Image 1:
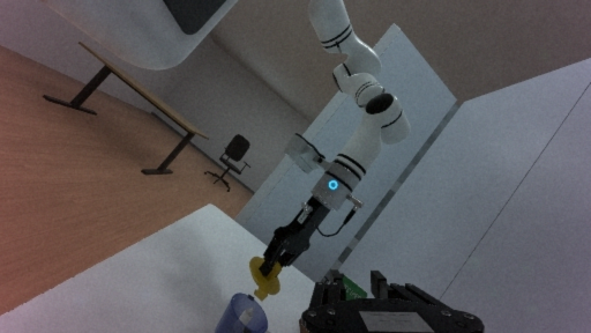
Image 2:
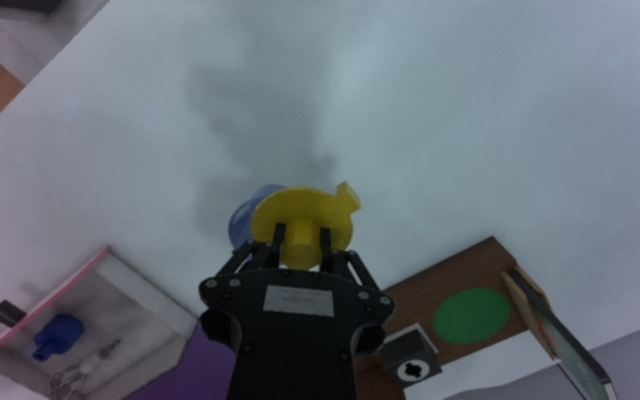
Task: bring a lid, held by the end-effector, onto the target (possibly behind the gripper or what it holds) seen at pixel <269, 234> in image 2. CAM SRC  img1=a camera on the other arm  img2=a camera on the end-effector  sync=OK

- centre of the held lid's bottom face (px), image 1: [260, 278]
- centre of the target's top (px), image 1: [250, 311]
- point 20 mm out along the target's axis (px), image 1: [258, 300]
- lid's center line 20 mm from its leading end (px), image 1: [269, 270]
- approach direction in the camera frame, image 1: [-0.63, 0.78, -0.07]
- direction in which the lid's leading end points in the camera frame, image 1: [-0.73, 0.69, 0.05]
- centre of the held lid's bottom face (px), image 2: [303, 220]
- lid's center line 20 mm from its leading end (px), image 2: [301, 239]
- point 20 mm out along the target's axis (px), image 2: [265, 247]
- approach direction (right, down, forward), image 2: [-0.02, -0.43, 0.90]
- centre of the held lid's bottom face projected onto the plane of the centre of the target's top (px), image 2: [304, 202]
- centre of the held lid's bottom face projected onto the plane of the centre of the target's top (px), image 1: [249, 292]
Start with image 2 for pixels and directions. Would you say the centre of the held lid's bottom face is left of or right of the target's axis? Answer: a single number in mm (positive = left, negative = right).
-24.1
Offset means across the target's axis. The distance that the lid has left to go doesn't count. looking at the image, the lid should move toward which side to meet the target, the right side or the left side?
the left side
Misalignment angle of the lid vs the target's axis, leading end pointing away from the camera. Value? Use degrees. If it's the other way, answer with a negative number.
-10
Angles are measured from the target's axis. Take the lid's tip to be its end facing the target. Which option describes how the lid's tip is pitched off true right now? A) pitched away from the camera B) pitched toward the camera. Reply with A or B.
B
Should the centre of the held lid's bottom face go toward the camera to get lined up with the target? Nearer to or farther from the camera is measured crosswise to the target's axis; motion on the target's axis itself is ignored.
no
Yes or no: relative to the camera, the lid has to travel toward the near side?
No
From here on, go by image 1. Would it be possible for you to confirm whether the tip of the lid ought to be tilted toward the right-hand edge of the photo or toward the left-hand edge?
It ought to be tilted toward the right-hand edge.
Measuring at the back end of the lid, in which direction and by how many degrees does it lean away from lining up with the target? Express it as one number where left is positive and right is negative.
-9°
